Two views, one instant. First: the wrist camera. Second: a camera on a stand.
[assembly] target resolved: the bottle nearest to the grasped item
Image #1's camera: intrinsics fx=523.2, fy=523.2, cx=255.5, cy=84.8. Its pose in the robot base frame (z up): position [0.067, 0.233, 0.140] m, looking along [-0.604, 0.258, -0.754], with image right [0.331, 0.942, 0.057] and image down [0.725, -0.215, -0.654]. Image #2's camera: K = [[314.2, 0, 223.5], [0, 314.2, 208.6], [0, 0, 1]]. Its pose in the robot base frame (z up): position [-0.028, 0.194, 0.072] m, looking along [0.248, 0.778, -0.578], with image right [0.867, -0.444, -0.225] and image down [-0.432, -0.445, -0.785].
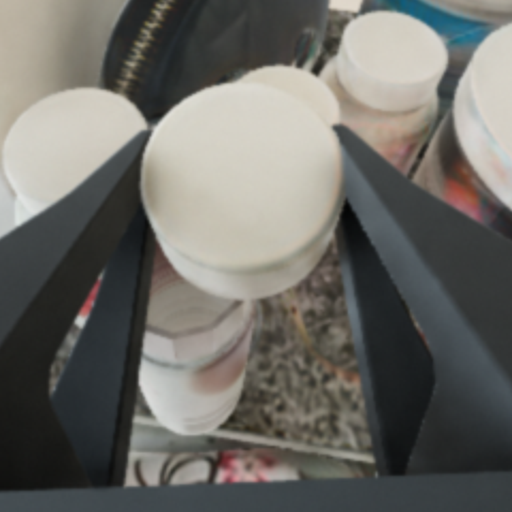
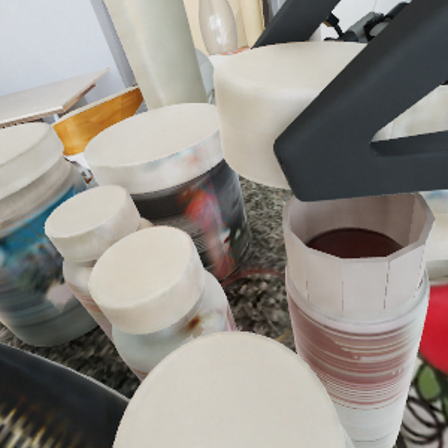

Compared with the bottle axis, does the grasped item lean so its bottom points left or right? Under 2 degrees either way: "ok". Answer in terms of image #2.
left
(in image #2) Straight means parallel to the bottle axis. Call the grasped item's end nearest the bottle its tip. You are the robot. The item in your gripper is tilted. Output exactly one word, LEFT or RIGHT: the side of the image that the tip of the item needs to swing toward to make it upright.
RIGHT
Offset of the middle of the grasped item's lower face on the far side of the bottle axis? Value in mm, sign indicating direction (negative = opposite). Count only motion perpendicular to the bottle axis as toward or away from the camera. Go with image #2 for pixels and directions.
10.7
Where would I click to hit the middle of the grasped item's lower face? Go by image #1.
(245, 207)
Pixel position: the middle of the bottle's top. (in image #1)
(181, 260)
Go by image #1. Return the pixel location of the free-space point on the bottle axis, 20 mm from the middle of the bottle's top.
(176, 221)
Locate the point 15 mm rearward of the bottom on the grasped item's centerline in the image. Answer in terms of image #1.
(244, 180)
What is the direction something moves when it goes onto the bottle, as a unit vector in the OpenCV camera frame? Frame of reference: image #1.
[-0.06, 0.65, 0.75]
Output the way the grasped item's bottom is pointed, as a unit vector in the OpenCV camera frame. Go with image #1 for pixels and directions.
[0.00, 0.56, 0.83]
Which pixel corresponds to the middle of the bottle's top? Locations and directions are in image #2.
(351, 212)
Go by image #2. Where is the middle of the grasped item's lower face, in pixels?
(299, 149)
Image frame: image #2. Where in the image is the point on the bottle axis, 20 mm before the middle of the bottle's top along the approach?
(352, 137)
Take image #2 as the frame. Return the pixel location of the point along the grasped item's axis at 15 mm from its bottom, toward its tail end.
(302, 90)
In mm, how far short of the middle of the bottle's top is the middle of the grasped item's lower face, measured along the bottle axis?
12.9 mm
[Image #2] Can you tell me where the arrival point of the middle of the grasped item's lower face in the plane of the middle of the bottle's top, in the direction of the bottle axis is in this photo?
(303, 190)
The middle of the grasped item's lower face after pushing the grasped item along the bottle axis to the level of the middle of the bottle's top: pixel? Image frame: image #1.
(243, 233)
